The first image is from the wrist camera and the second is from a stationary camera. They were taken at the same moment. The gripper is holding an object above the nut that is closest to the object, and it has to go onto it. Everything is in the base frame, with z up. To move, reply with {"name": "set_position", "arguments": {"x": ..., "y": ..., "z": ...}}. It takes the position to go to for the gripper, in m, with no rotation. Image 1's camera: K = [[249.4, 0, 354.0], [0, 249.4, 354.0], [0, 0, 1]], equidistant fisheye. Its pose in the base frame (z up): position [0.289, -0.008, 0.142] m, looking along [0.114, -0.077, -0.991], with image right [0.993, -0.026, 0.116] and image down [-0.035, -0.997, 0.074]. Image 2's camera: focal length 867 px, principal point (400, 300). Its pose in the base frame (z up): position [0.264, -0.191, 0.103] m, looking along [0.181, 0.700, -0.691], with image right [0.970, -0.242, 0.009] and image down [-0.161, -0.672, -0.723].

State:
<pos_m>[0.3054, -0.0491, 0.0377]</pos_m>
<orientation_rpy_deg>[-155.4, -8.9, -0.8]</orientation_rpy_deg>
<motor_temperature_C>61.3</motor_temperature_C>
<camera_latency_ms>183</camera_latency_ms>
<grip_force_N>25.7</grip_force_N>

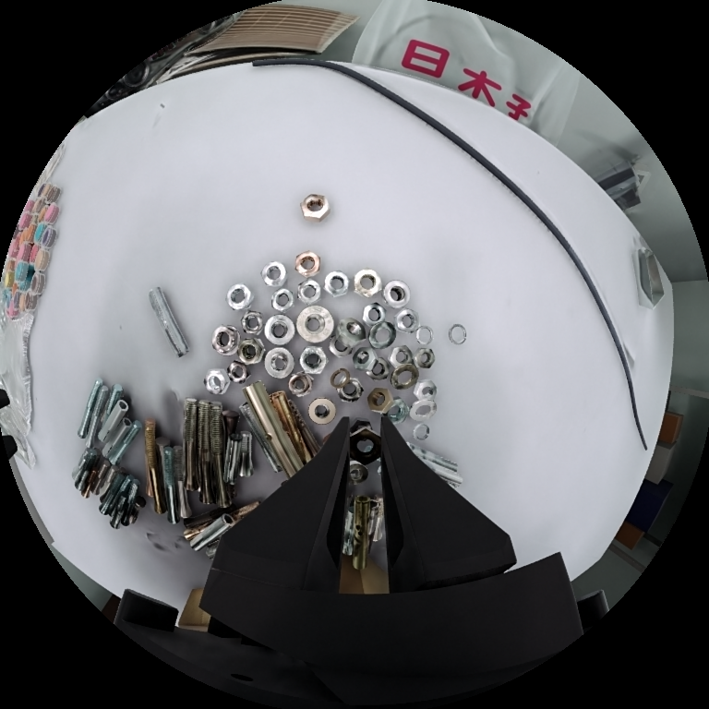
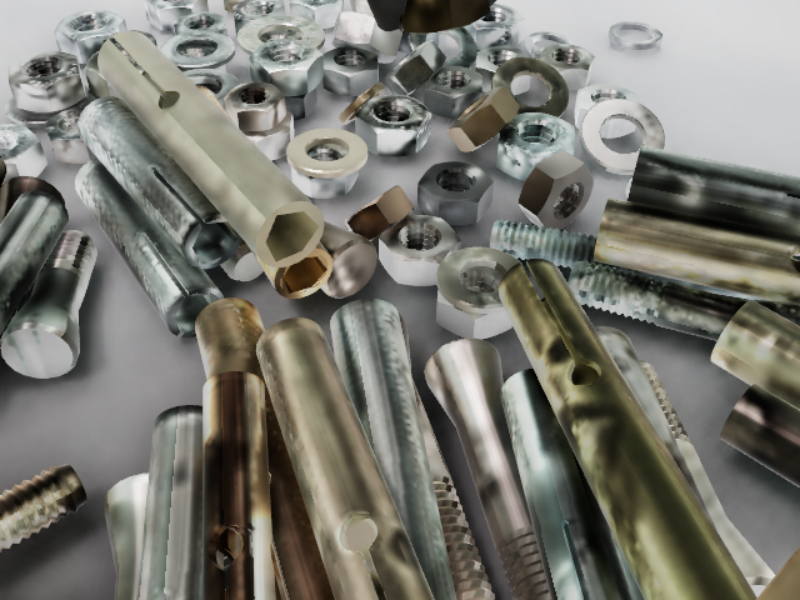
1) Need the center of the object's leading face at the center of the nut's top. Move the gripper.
{"name": "set_position", "arguments": {"x": 0.3080, "y": -0.0545, "z": 0.0081}}

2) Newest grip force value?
25.7 N

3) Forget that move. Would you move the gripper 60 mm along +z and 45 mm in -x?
{"name": "set_position", "arguments": {"x": 0.2604, "y": -0.0491, "z": 0.0977}}
